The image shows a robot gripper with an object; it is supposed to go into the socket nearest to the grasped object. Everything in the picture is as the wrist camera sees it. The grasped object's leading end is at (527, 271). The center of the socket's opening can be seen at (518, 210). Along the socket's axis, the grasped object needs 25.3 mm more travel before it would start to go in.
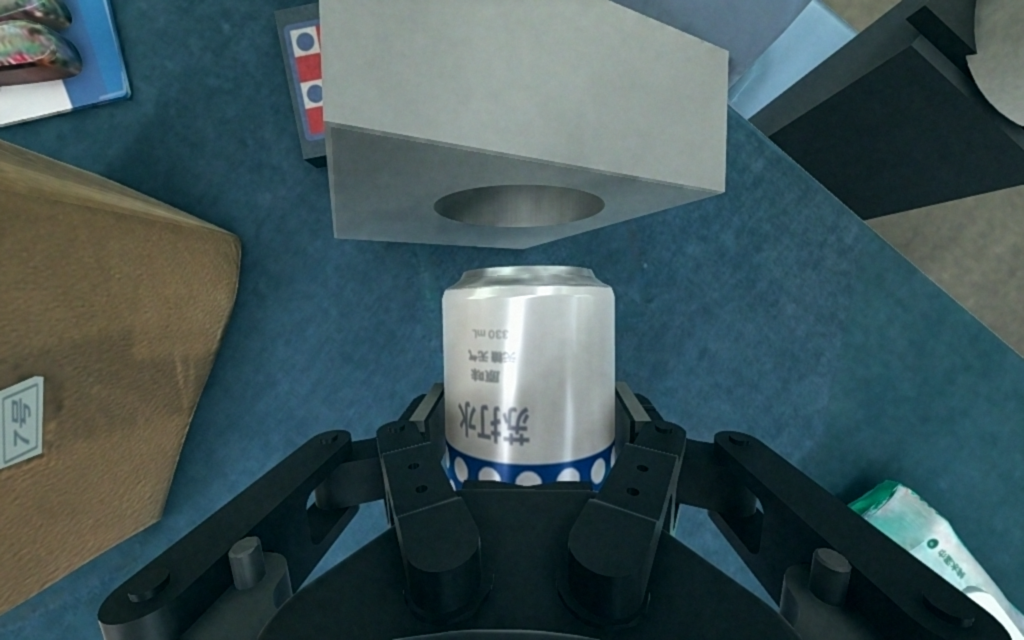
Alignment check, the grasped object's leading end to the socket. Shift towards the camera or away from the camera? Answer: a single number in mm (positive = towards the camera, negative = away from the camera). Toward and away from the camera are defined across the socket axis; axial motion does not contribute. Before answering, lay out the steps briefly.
Leading end at (527, 271), socket at (518, 210)
Gap along the axis ≈ 25.3 mm
Pushed straight in, it lands at (526, 205)
Its miss has a component of 5.3 px towards the camera
Scale that way ≈ 0.63 px/mm
Offset = 5.3 / 0.63 = 8.4 mm
So: -8.4

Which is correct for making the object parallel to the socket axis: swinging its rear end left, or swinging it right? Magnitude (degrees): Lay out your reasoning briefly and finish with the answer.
Leading end at (527, 271)
50 mm back along its center line: (528, 399)
If it were straight, that would be at (527, 399)
The difference has a component of 1.1 px right
At about 2.55 px/mm, that's 1.1 / 2.55 = 0.4 mm
Its rear end leans asin(0.4 / 50) = 0° that way
So: 0°

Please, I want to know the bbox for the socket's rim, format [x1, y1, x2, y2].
[433, 184, 604, 226]

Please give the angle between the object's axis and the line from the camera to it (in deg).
85°

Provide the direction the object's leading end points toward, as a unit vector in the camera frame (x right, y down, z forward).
[-0.01, -1.00, -0.05]

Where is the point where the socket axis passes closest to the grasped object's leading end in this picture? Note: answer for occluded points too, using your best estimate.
(519, 273)

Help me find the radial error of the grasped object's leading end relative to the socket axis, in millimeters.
9.0 mm
